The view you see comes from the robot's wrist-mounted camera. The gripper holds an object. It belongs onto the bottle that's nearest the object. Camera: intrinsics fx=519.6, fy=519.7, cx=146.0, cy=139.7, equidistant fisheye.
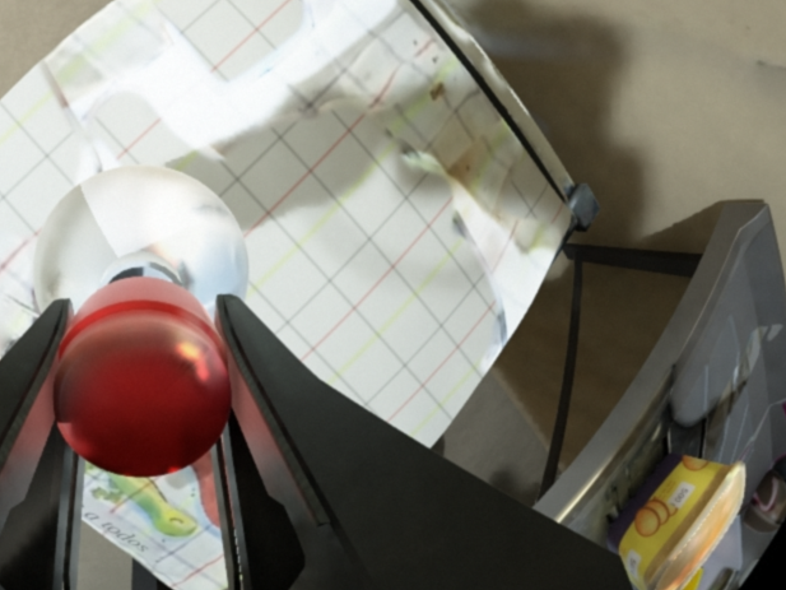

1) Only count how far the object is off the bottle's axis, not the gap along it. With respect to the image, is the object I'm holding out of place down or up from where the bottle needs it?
down
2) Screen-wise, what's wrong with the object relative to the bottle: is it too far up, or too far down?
It's too far down on the screen.
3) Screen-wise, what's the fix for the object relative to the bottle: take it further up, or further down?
Take it further up on the screen.
